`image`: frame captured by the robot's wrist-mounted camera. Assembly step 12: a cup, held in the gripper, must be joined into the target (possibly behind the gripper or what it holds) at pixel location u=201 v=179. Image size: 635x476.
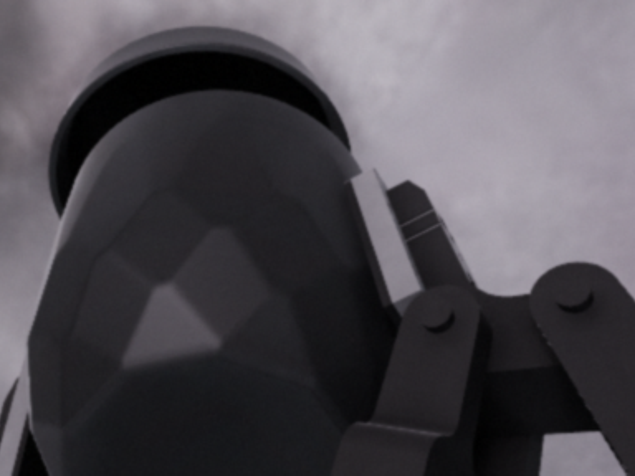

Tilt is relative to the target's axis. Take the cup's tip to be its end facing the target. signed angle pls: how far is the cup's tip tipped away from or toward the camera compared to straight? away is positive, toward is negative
+8°

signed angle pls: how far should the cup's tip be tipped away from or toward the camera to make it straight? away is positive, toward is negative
-8°

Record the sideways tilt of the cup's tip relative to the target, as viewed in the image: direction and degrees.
Right, 4°

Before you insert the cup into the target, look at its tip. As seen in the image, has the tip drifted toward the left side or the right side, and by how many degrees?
The right side, 4 degrees

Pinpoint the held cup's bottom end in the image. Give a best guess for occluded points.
[220, 232]

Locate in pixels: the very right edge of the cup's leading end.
[375, 227]

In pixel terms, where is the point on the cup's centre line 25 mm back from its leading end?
[218, 300]

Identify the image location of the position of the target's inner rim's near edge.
[192, 51]

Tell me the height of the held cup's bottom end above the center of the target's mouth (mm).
21.9

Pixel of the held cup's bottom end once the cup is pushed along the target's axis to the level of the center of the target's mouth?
[216, 177]

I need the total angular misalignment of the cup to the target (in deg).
9
